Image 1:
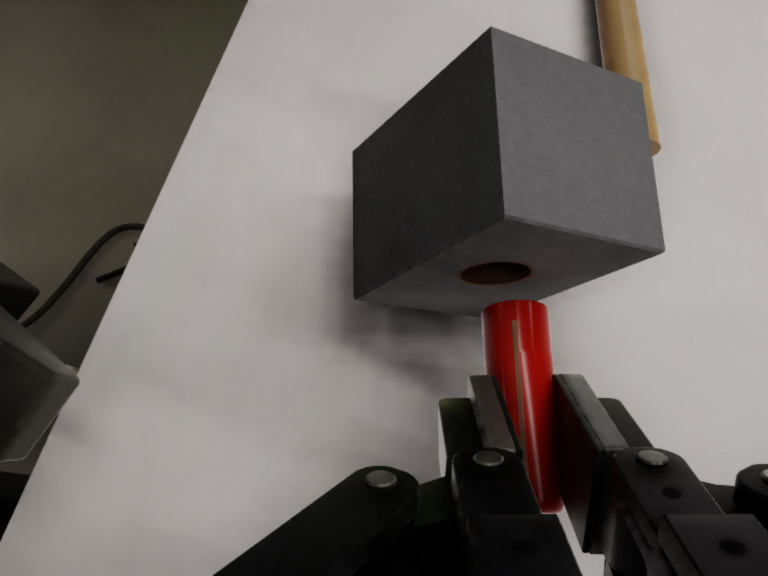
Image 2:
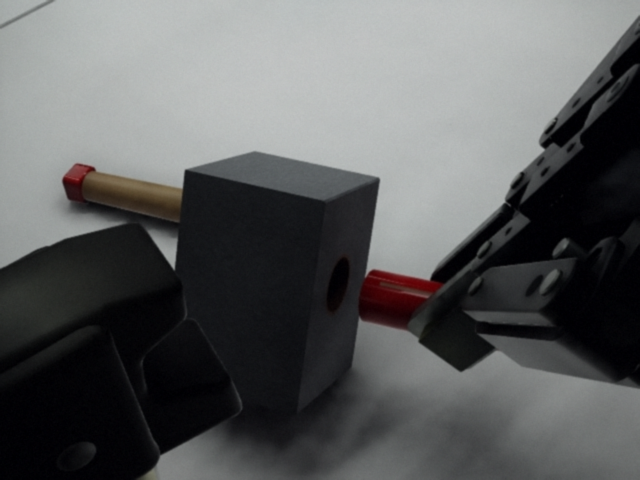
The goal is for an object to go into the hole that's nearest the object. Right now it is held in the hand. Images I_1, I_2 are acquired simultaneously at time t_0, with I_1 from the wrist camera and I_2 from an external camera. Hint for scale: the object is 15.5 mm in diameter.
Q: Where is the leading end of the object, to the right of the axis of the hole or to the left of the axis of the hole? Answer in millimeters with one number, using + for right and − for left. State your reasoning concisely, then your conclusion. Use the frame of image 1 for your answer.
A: Leading end at [514, 310], hole at [495, 273]
Gap along the axis ≈ 7.0 mm
Pushed straight in, it lands at [512, 282]
Its miss has a component of 15.8 px right
Scale that way ≈ 4.34 px/mm
Offset = 15.8 / 4.34 = 3.6 mm
Answer: +3.6
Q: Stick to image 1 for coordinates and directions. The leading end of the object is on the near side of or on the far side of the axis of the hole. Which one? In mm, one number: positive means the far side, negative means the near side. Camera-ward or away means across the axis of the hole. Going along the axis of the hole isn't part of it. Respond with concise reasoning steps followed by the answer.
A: Image 1: leading end at [514, 310], hole at [495, 273]
Image 2: leading end at [368, 295], hole at [338, 284]
Let g be the gap along the axis, d the offset away from image 1's camera, and s the offset to the right in image 1
s ≈ 3.6 mm
In image 1 it looks 8.9 mm out along the axis: 0.95 g + 0.31 d = 8.9
In image 2 it looks 0.8 mm across the axis (down is positive): 0.53 d - 0.85 s = 0.8
Solving: g = 7.0 mm, d = 7.3 mm
Answer: +7.3
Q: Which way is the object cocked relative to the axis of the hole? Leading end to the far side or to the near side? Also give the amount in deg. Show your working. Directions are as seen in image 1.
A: If it were straight, the object would be seen about 75° from end-on
It's seen about 71° from end-on
Its back end leans 75 - 71 = 4° to the near side, so its leading end points to the far side
Answer: 4 degrees to the far side
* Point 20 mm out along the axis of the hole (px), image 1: [501, 359]
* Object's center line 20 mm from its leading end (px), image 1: [520, 394]
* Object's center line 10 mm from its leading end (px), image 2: [401, 302]
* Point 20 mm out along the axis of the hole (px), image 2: [405, 301]
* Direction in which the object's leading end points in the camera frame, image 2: [-0.90, -0.18, 0.39]
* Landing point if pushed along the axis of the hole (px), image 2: [346, 289]
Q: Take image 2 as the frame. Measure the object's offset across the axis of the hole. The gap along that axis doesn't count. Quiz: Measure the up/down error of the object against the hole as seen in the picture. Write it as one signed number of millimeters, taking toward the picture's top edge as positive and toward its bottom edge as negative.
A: -0.8 mm
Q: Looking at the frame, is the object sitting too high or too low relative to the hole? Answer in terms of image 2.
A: Too low
